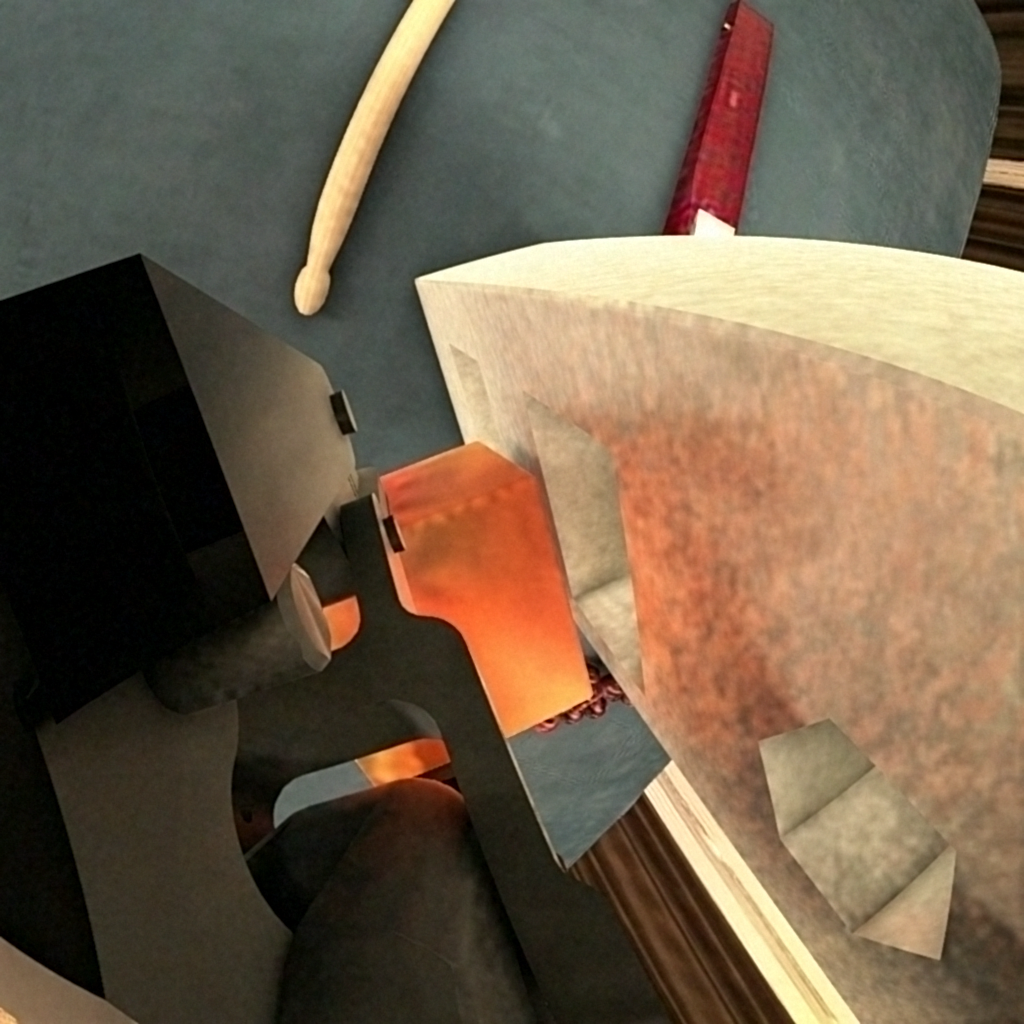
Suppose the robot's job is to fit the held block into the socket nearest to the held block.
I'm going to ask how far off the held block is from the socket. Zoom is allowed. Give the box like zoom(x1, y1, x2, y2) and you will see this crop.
zoom(350, 350, 820, 820)
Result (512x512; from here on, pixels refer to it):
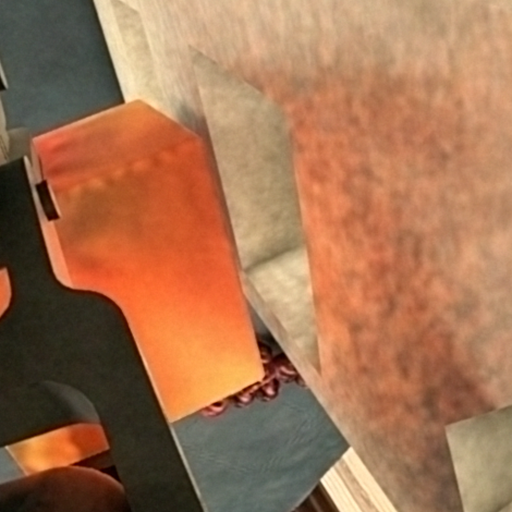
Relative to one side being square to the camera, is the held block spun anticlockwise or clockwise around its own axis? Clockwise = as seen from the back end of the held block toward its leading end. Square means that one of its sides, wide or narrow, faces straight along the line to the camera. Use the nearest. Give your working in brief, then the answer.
Across its leading end, its midline runs from [169, 112] to [232, 334]
Square to the camera, that would run from [150, 116] to [258, 355]
So it's rolled about 31° clockwise
Final answer: clockwise
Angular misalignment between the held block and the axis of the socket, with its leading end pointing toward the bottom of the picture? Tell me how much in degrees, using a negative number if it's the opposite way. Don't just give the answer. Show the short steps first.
Leading end at [204, 235]
20 mm back along its center line: [120, 273]
If it were straight, that would be at [118, 271]
The difference has a component of 2.6 px toward the bottom of the picture
At about 4.73 px/mm, that's 2.6 / 4.73 = 0.5 mm
Its back end leans asin(0.5 / 20) = 1° that way, so its leading end points toward the top of the picture
Final answer: -1
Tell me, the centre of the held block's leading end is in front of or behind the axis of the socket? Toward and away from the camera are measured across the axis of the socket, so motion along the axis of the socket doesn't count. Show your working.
Leading end at [204, 235], socket at [258, 213]
Gap along the axis ≈ 8.8 mm
Pushed straight in, it lands at [241, 220]
Its miss has a component of 18.0 px away from the viewer
Scale that way ≈ 1.2 px/mm
Offset = 18.0 / 1.2 = 15.0 mm
Final answer: behind
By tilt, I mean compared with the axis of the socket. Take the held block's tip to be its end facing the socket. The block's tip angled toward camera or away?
away
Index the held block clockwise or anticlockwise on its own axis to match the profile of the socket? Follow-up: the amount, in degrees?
7° clockwise
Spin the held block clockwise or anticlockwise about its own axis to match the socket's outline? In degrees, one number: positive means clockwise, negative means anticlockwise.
7
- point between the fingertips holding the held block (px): [40, 295]
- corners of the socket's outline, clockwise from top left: [187, 42], [284, 108], [322, 379], [242, 270]
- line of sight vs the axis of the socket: 75°
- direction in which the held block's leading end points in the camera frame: [0.90, -0.38, 0.24]
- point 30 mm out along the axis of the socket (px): [113, 274]
